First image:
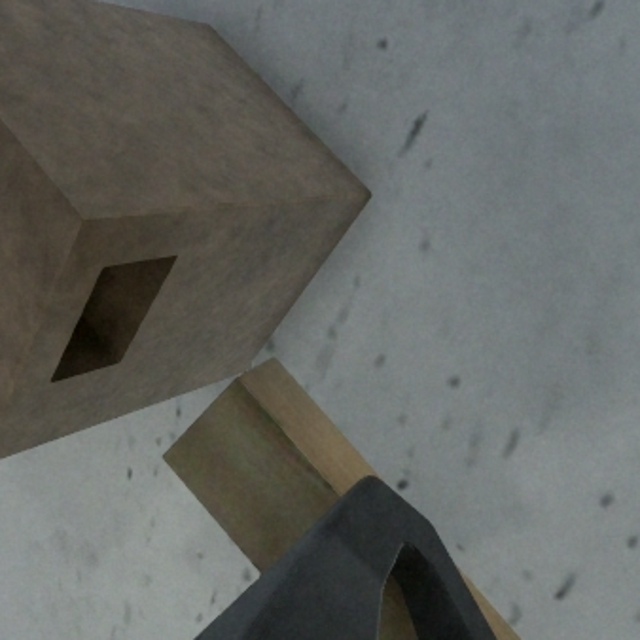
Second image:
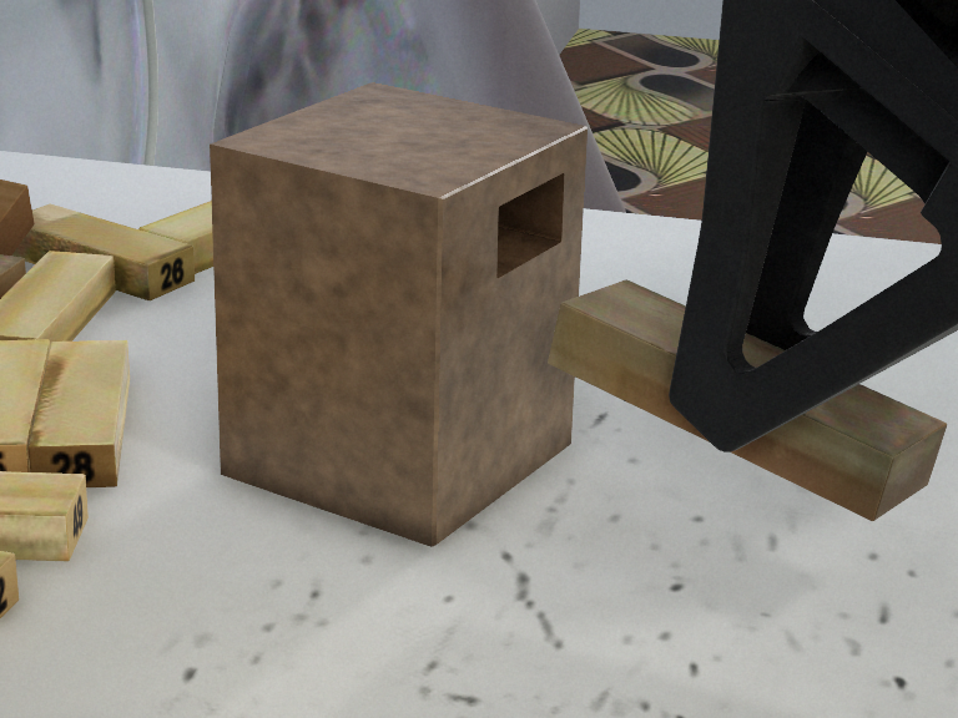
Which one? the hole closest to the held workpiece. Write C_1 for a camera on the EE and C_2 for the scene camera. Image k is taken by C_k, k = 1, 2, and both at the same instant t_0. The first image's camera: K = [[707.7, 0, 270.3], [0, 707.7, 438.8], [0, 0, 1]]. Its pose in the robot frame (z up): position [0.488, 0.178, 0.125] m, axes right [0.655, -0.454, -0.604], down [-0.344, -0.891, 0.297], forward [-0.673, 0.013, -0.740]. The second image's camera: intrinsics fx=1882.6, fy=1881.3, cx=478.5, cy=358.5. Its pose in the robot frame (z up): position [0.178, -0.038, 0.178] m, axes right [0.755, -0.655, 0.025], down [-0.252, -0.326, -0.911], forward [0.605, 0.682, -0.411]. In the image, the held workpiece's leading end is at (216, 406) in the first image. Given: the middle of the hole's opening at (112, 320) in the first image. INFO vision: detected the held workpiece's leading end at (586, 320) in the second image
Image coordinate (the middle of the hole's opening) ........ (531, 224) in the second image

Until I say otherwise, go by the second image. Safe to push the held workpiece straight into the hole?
Not yet. Tilt the held workpiece's rear end 9° up in the image, pivoting on its leading end. Roll it 5° counterclockwise, as seen from its rear end. Shift the held workpiece 14.7 mm up in the image and 0.7 mm away from the camera. Then push it straight in.
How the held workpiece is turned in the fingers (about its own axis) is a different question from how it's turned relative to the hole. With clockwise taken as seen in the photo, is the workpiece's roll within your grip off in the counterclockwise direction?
Yes
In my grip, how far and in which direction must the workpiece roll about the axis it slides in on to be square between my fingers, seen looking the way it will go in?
6° clockwise
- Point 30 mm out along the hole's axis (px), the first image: (234, 472)
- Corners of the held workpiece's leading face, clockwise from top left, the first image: (237, 375), (275, 354), (200, 432), (159, 457)
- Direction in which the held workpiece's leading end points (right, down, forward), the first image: [-0.65, -0.76, 0.05]
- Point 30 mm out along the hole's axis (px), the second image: (673, 258)
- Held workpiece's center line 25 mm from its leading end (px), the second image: (700, 373)
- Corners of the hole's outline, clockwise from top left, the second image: (498, 206), (564, 172), (561, 242), (496, 279)
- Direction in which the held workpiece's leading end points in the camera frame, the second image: [-0.78, -0.39, 0.49]
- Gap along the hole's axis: 16.5 mm
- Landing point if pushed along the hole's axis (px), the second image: (510, 300)
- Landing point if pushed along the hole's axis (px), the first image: (157, 334)
